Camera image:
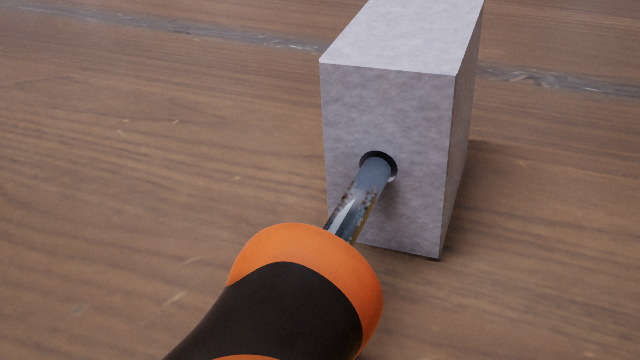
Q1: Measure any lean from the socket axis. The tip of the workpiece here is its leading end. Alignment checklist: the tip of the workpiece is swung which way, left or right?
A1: right

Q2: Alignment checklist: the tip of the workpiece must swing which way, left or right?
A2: left

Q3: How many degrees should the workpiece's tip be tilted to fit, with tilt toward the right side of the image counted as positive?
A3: -2°

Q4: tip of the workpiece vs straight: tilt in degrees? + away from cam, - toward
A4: +3°
